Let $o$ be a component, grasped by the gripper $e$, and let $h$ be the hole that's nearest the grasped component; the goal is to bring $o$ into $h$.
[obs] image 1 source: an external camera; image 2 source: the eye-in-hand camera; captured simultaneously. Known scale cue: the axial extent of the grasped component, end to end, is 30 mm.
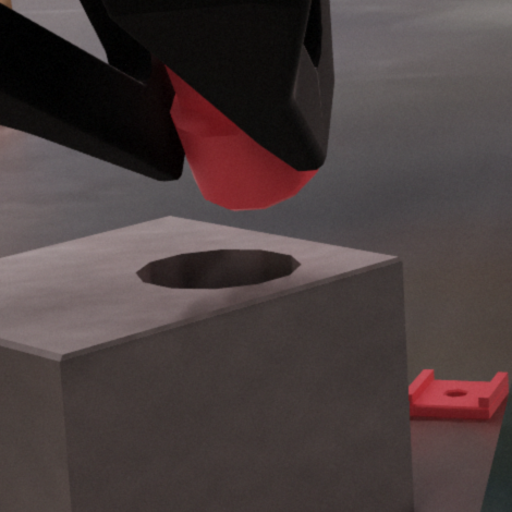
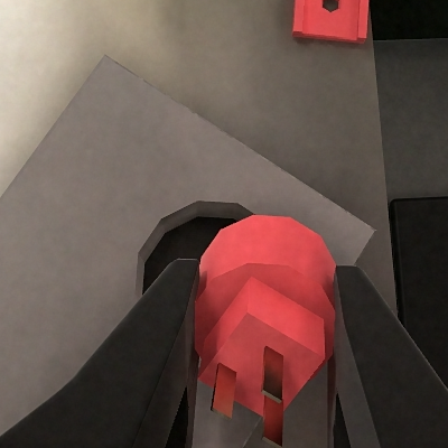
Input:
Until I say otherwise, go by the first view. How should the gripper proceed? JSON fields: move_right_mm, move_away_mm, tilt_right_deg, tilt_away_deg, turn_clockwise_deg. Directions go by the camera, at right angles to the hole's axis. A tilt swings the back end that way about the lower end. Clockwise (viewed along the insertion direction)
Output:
{"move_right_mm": -6.4, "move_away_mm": 2.2, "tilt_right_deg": 13, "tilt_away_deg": 30, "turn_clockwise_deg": 0}

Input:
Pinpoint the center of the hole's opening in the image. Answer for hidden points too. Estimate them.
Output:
(218, 268)

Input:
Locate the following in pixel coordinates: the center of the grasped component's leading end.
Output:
(261, 168)

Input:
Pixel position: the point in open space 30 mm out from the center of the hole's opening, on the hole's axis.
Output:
(204, 44)

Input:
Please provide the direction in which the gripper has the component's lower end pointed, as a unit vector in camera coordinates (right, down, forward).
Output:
[0.27, 0.72, 0.64]

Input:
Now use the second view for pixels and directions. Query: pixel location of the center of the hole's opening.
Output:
(213, 277)

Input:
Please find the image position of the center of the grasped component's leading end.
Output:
(268, 273)

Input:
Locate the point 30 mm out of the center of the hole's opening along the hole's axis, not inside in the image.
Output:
(217, 258)

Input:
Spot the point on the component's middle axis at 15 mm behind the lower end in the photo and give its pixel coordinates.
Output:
(263, 336)

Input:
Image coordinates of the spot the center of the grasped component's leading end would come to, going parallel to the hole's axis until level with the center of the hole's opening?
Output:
(261, 280)

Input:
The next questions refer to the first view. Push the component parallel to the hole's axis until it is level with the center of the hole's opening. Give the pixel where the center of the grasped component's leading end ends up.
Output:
(267, 269)

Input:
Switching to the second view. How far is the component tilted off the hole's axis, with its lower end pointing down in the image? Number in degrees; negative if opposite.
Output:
-32

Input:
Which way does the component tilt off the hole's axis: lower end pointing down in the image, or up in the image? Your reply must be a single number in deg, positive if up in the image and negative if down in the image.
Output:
+32
